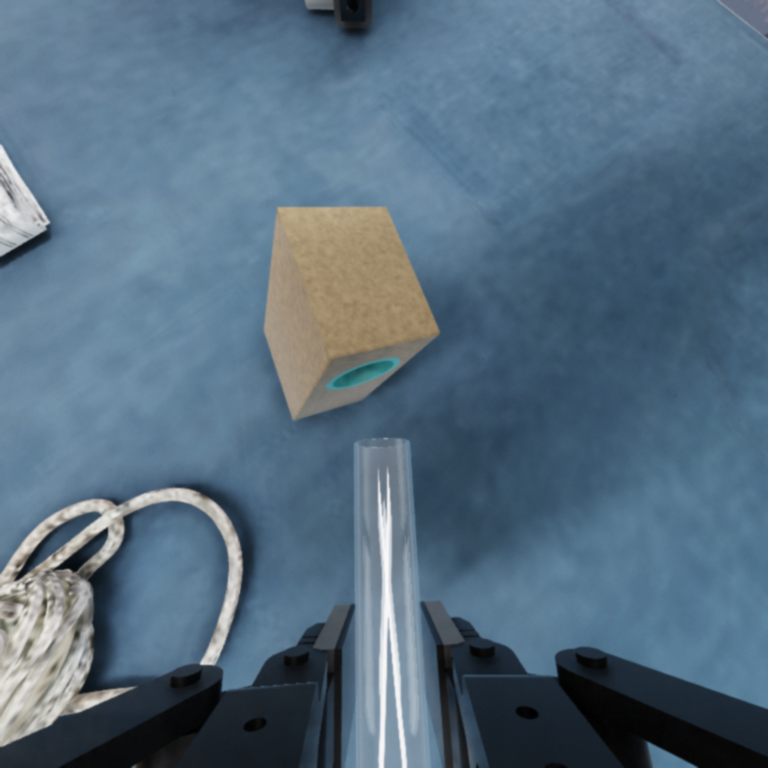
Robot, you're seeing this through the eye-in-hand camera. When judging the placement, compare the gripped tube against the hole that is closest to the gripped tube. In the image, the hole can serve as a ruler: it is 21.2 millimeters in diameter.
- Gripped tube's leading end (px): (381,442)
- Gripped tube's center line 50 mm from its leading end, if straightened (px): (435,587)
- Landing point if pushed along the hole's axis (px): (360,384)
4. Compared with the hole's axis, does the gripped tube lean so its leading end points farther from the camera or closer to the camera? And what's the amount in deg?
Farther, 10°
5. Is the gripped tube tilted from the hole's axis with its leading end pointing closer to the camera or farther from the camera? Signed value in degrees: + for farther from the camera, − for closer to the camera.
10
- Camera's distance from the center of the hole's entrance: 10.8 cm
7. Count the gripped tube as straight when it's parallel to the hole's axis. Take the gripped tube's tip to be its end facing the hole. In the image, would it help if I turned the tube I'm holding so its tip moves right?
No
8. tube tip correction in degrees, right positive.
-18
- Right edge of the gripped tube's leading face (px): (409,441)
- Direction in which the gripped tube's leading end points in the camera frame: [-0.04, -0.94, 0.34]
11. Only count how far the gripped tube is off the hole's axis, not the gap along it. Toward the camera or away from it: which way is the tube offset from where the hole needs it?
Away
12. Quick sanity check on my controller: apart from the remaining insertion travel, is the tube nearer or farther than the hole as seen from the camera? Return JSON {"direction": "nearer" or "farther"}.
{"direction": "farther"}
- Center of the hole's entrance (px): (363,374)
